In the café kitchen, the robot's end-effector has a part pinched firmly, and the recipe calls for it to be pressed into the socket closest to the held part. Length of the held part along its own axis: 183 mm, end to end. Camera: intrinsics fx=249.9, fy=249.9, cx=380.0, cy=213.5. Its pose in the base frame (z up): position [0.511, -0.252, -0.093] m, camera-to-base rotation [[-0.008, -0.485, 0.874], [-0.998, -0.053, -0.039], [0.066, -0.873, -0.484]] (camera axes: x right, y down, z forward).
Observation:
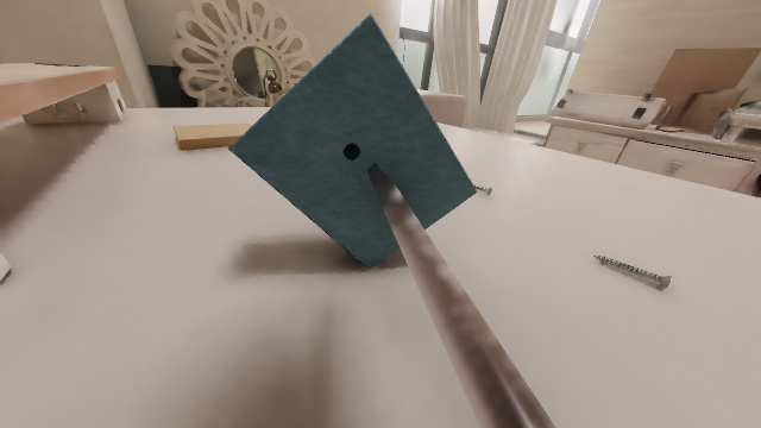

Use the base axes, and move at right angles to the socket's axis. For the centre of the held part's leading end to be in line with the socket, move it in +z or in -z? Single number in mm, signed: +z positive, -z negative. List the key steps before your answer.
Move right ≈ -4.6 mm, along [0.16, -0.91, 0.38]
Move away from the camera ≈ -2.0 mm, along [0.07, -0.37, -0.93]
z: -4.6 × 0.38 + -2.0 × -0.93 = 0.1 mm
So: 0.1
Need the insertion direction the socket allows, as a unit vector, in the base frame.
[0.99, 0.17, 0.00]
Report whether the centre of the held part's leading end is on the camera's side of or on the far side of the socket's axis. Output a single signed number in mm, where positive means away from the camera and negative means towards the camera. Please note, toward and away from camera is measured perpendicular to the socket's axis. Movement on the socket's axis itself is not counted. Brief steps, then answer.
Leading end at (372, 166), socket at (351, 152)
Gap along the axis ≈ 14.7 mm
Pushed straight in, it lands at (366, 152)
Its miss has a component of 5.8 px away from the camera
Scale that way ≈ 2.83 px/mm
Offset = 5.8 / 2.83 = 2.0 mm
So: 2.0
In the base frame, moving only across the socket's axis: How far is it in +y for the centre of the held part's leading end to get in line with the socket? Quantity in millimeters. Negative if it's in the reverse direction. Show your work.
Move right ≈ -4.6 mm, along [0.16, -0.91, 0.38]
Move away from the camera ≈ -2.0 mm, along [0.07, -0.37, -0.93]
y: -4.6 × -0.91 + -2.0 × -0.37 = 4.9 mm
So: 4.9
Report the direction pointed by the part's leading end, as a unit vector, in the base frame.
[0.98, 0.19, -0.02]
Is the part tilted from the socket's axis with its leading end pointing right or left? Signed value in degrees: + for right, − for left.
-1
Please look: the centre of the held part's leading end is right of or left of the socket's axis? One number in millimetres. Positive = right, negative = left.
4.6
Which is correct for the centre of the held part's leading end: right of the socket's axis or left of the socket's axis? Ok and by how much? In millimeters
Right, 4.6 mm
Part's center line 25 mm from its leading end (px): (392, 201)
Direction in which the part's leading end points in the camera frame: [-0.19, -0.47, 0.86]
